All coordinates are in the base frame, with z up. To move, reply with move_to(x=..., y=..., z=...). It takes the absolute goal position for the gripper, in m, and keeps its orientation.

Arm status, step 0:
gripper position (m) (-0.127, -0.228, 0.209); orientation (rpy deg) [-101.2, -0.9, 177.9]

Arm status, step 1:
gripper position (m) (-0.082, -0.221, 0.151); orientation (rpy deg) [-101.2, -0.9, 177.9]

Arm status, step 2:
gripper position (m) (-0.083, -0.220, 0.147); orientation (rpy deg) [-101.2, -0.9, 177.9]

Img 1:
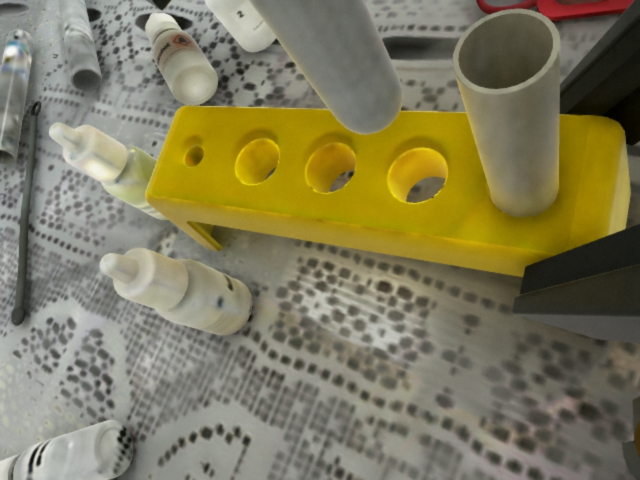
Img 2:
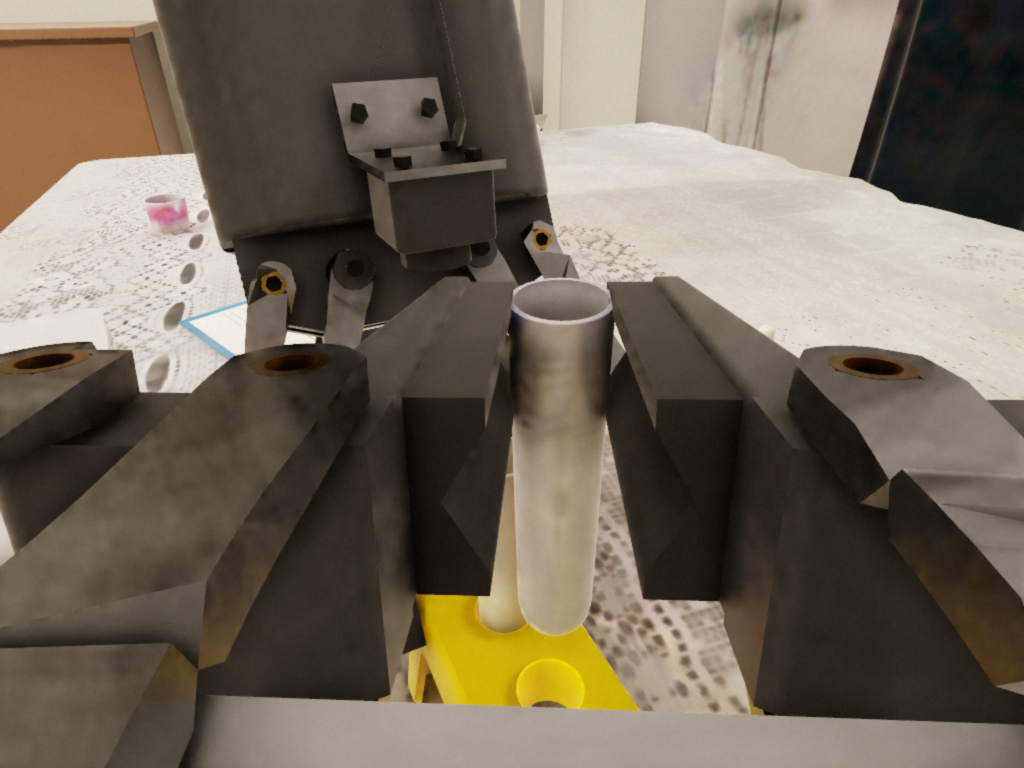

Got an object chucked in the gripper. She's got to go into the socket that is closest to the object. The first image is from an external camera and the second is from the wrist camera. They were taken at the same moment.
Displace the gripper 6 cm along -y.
move_to(x=-0.083, y=-0.280, z=0.147)

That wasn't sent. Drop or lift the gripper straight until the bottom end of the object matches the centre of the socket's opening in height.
move_to(x=-0.083, y=-0.220, z=0.116)
